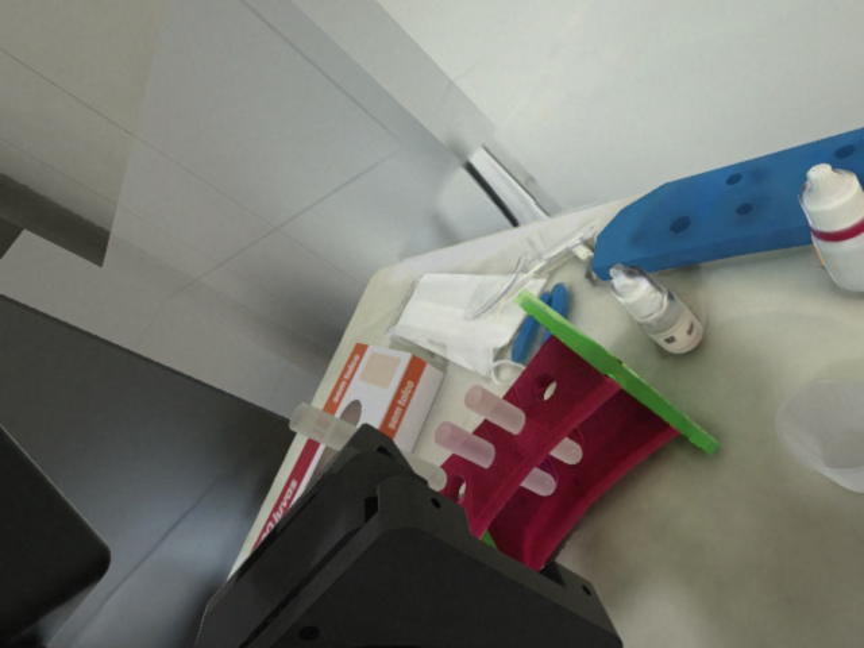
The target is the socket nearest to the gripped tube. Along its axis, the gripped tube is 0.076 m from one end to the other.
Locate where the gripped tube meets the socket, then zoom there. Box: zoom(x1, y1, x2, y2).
zoom(390, 420, 530, 560)
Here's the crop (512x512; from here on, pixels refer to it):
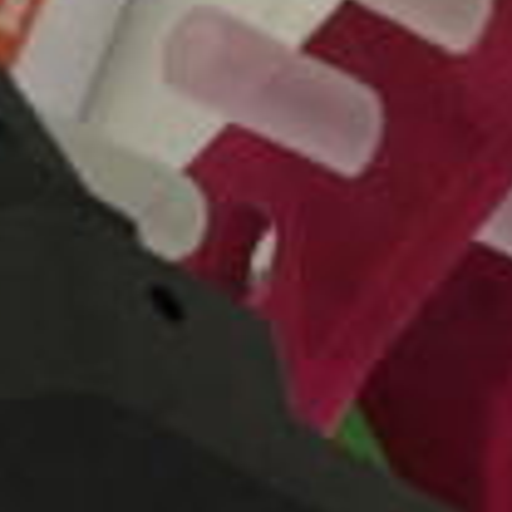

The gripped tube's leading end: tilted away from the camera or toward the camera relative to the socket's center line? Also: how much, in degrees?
Toward, 1°

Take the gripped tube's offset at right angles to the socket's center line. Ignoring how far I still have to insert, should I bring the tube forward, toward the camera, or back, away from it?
I should bring it back.
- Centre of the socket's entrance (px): (235, 248)
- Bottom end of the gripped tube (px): (194, 230)
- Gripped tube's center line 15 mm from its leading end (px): (104, 188)
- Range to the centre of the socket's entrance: 23.4 cm
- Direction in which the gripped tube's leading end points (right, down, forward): [0.72, 0.49, 0.48]
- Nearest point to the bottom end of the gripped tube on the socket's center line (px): (179, 224)
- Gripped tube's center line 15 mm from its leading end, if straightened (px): (104, 190)
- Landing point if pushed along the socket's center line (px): (250, 254)
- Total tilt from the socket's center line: 1°
